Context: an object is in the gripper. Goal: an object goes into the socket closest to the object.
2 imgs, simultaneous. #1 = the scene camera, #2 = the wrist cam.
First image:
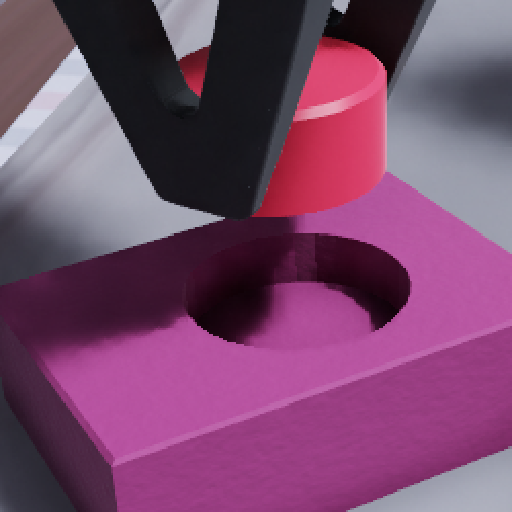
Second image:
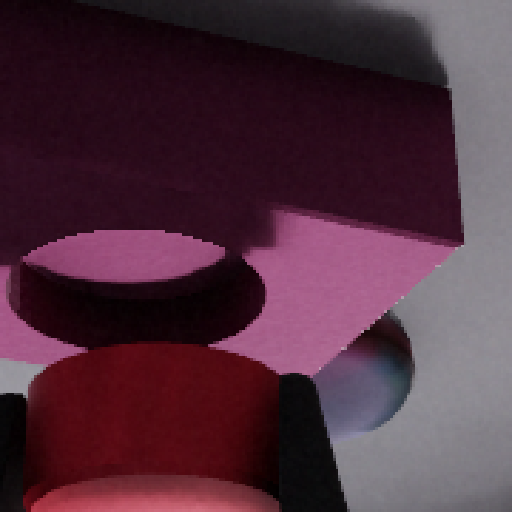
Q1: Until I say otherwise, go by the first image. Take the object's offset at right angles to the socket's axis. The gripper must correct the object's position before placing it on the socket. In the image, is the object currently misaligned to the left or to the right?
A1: To the left
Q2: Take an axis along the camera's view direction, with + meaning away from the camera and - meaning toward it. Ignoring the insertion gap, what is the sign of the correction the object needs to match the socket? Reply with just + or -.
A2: -
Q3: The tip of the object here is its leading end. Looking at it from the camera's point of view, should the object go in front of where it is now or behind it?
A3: front
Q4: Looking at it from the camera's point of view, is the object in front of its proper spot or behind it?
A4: behind
